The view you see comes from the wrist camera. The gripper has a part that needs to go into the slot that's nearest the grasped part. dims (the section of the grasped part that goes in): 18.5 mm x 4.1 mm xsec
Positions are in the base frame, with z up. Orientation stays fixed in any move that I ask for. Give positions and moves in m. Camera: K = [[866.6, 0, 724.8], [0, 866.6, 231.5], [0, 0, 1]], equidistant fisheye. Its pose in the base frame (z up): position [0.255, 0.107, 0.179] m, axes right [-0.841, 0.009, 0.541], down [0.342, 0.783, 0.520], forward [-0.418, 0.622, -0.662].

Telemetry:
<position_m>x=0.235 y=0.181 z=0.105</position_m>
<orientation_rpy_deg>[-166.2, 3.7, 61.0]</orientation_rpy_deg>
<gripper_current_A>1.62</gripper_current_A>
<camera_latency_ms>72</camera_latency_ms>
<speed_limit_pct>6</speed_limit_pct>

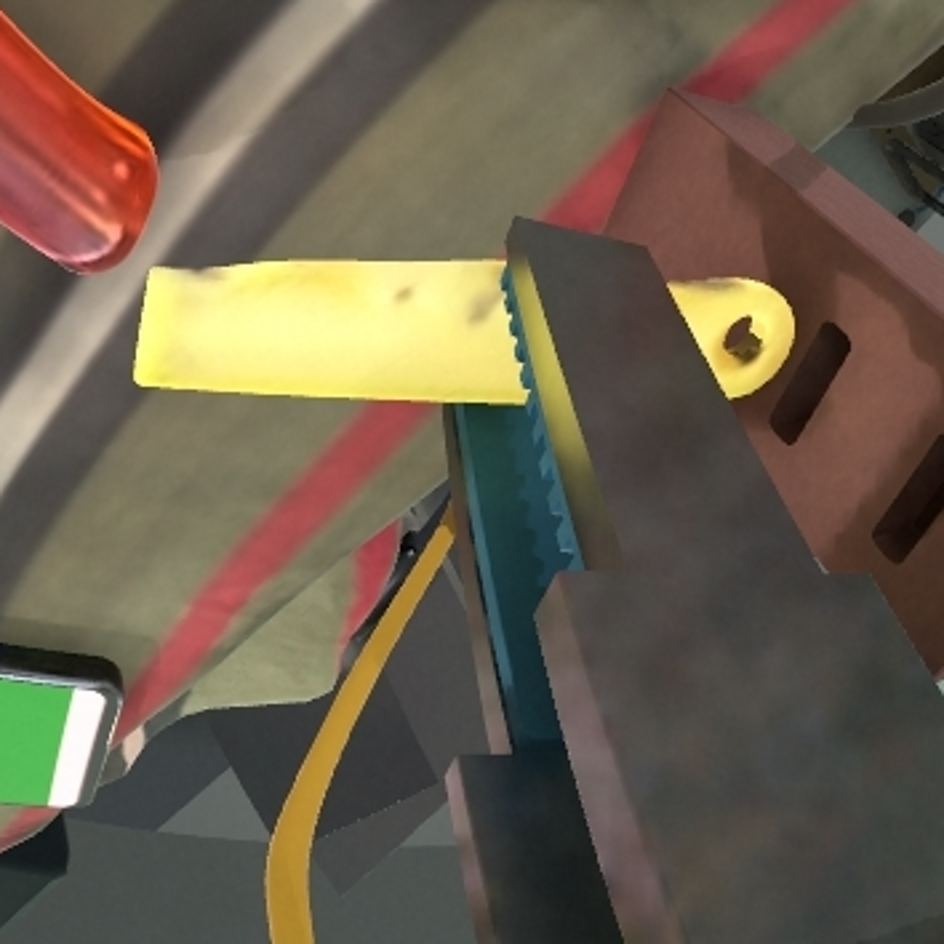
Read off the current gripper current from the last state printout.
1.62 A
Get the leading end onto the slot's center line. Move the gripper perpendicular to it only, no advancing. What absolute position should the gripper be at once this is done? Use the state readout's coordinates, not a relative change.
x=0.238 y=0.185 z=0.109
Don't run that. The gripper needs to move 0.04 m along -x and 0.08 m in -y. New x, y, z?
x=0.195 y=0.101 z=0.105
